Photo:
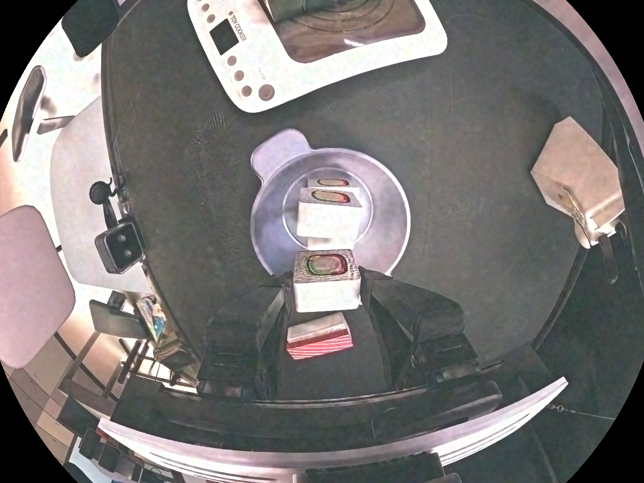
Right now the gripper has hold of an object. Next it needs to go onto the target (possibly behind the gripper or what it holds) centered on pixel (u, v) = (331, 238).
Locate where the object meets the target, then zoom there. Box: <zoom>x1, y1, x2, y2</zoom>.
<zoom>270, 230, 390, 350</zoom>
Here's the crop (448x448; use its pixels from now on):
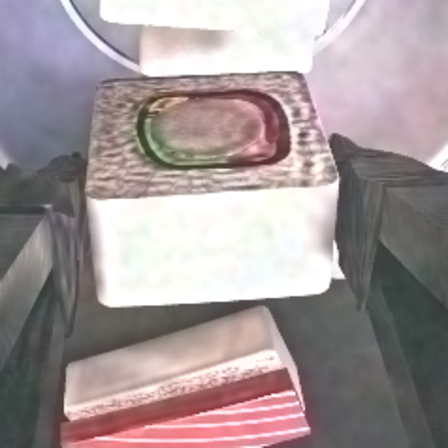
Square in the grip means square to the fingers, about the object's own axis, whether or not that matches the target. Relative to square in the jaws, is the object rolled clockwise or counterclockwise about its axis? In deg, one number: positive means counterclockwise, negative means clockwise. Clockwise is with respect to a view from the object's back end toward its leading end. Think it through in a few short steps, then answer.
Across its leading end, its midline runs from (102, 128) to (299, 118)
Square in the fingers, that would run from (102, 127) to (298, 119)
So it's rolled about 1° counterclockwise
Answer: 1
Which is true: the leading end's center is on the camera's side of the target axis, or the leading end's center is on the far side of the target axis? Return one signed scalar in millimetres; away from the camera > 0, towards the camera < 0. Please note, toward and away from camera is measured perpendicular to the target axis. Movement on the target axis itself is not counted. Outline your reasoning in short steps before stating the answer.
Leading end at (201, 123), target at (229, 31)
Gap along the axis ≈ 25.4 mm
Pushed straight on, it lands at (193, 60)
Its miss has a component of 22.7 px away from the camera
Scale that way ≈ 4.24 px/mm
Offset = 22.7 / 4.24 = 5.4 mm
Answer: 5.4
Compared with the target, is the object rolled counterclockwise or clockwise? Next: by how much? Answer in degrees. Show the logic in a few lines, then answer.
Across its leading end, its midline runs from (102, 128) to (299, 118)
Matched to the target, that would run from (102, 126) to (298, 120)
So it's rolled about 1° counterclockwise
Answer: Counterclockwise, 1 degree
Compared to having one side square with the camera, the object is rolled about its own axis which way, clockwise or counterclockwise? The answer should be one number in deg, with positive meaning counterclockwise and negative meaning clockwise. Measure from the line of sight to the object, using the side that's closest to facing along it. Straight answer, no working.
-5
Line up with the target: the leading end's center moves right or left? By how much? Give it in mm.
Right, 8.4 mm
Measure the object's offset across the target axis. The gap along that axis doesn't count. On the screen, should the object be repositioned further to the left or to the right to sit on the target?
It should be repositioned further to the right.
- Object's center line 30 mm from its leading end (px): (214, 222)
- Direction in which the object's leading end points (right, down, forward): [-0.06, -0.44, 0.90]
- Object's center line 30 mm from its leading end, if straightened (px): (214, 223)
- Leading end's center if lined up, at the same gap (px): (242, 91)
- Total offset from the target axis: 10.0 mm
